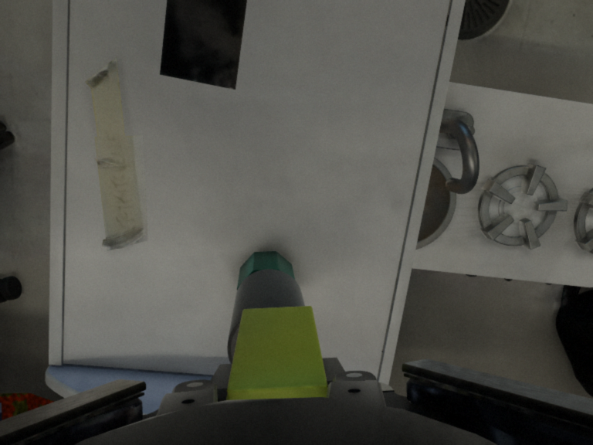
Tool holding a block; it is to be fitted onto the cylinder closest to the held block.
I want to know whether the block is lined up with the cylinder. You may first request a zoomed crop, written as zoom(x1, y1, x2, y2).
zoom(140, 120, 440, 420)
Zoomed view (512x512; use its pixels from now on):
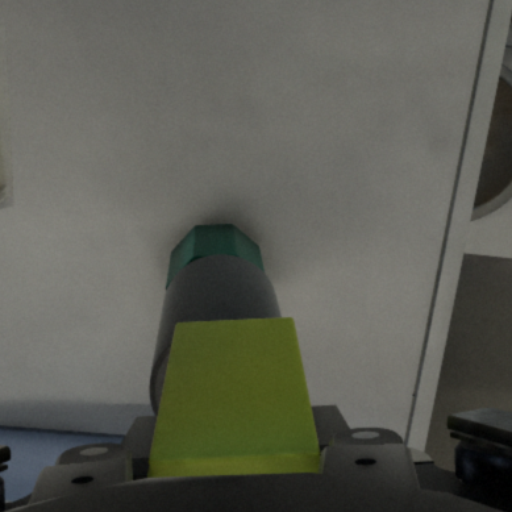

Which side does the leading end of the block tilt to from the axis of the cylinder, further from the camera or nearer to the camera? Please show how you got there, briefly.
If it were straight, the block would be seen about 28° from end-on
It's seen about 26° from end-on
Its back end leans 28 - 26 = 2° nearer to the camera, so its leading end points further from the camera
Answer: further

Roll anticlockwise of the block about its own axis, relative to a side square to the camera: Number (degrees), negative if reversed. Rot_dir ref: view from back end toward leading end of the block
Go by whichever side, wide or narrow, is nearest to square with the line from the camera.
2

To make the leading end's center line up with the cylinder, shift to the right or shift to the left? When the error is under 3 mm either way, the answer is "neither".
left

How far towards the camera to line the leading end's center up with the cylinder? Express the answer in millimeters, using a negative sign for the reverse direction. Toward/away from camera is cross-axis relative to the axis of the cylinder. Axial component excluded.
-20.3

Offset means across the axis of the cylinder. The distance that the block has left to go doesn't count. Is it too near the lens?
Yes

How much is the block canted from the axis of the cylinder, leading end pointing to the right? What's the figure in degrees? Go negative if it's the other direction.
2

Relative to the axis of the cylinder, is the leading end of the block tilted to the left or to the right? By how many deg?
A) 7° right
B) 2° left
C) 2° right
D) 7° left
C

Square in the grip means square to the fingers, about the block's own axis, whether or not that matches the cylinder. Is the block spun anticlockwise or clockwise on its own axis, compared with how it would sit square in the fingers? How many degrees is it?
0°
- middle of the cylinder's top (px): (222, 390)
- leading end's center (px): (237, 374)
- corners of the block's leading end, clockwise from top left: (175, 321), (293, 315), (296, 424), (182, 430)
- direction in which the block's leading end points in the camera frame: [-0.04, -0.20, 0.98]
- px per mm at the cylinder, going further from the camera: 3.1
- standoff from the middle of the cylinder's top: 28.6 mm
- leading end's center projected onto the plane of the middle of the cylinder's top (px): (233, 325)
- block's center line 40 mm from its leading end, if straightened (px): (244, 471)
